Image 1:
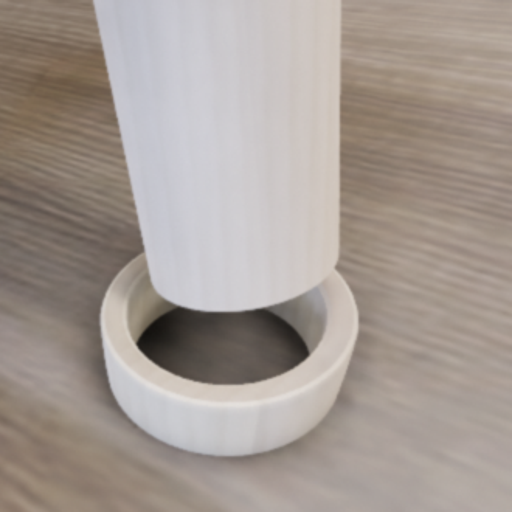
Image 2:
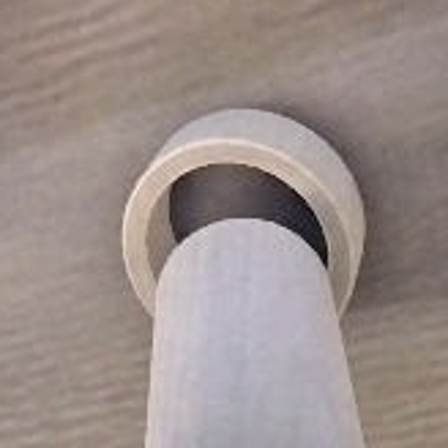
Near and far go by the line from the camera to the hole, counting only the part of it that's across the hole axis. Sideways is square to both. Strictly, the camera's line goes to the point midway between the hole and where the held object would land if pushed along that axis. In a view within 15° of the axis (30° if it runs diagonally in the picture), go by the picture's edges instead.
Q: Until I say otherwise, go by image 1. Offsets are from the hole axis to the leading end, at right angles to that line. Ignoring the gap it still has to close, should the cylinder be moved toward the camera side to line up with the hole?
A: Yes
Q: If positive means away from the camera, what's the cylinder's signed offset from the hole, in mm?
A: +5.8 mm
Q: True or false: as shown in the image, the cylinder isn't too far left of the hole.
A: True
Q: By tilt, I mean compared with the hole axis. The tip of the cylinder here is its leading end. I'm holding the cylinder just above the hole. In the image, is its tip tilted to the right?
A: Yes
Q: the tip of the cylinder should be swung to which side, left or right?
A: left
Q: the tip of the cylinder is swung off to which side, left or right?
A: right
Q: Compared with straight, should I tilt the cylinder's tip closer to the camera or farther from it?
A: Farther from the camera.
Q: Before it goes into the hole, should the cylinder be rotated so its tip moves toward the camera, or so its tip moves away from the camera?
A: It should be rotated so its tip moves away from the camera.
